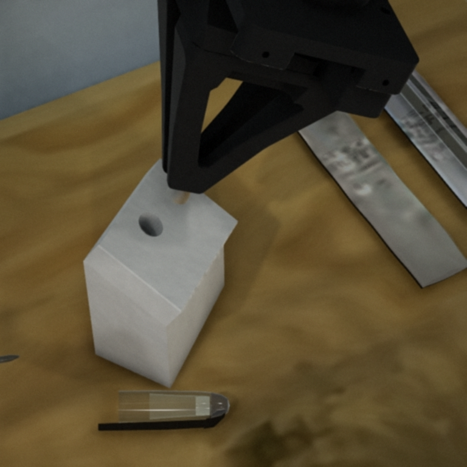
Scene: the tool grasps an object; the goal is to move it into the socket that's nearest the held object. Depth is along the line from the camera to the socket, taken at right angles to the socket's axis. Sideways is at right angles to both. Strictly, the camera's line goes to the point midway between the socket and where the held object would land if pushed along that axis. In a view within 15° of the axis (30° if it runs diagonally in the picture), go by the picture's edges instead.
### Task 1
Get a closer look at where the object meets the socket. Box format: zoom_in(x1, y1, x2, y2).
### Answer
zoom_in(90, 160, 190, 260)
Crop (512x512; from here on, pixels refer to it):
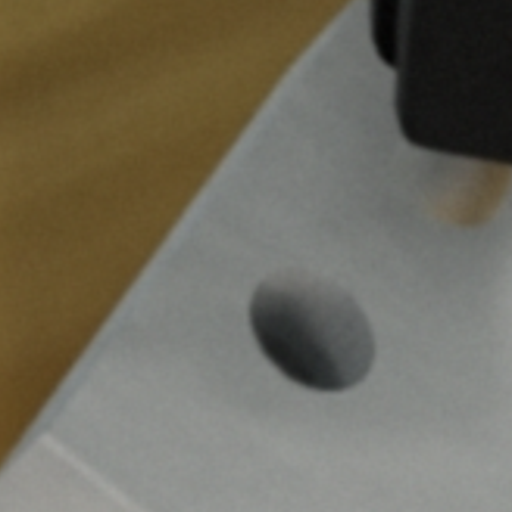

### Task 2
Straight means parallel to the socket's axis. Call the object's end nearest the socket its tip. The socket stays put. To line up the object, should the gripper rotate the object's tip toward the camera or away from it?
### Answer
Rotate the tip 9° away from the camera.

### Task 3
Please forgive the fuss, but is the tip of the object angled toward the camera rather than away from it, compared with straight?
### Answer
Yes

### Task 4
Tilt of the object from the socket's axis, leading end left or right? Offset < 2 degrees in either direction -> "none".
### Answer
right

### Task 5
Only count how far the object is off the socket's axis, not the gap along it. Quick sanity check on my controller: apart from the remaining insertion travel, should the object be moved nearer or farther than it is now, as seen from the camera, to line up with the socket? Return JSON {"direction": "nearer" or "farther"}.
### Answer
{"direction": "nearer"}
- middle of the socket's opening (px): (312, 330)
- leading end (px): (444, 184)
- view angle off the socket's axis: 43 degrees
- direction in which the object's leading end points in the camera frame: [-0.41, 0.70, 0.59]
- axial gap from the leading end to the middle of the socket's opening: 13 mm
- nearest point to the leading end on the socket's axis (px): (396, 242)
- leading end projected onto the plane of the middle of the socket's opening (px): (360, 272)
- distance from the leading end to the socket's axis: 8 mm
